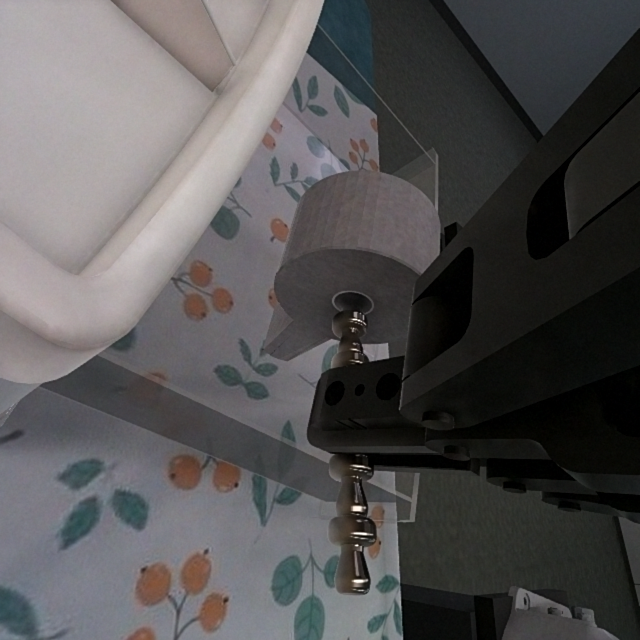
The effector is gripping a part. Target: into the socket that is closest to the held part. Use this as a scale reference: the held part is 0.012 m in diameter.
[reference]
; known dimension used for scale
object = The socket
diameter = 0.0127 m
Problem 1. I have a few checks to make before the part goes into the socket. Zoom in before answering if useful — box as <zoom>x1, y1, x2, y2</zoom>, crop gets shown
<zoom>300, 280, 400, 380</zoom>
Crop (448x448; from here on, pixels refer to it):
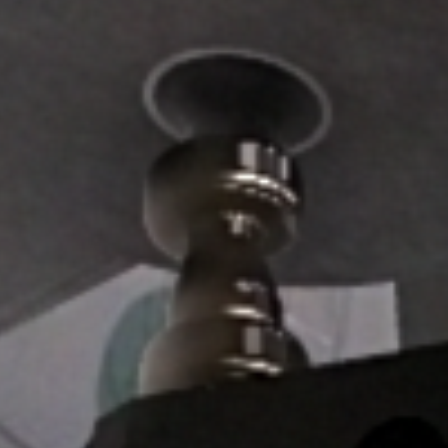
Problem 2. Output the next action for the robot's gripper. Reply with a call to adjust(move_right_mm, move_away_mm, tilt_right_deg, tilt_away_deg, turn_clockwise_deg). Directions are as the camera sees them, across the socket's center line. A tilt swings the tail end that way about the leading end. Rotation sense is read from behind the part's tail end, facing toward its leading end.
adjust(0.1, -4.2, -8, 5, 0)
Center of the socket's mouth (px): (237, 105)
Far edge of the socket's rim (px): (229, 152)
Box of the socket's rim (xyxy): [153, 54, 322, 154]
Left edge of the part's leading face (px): (145, 167)
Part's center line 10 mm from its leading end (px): (224, 282)
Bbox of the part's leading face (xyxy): [144, 122, 302, 218]
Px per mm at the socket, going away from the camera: 7.7
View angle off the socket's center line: 55°
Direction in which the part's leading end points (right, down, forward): [0.04, -0.80, 0.60]
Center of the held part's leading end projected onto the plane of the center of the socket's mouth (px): (229, 136)
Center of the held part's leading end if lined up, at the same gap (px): (231, 141)
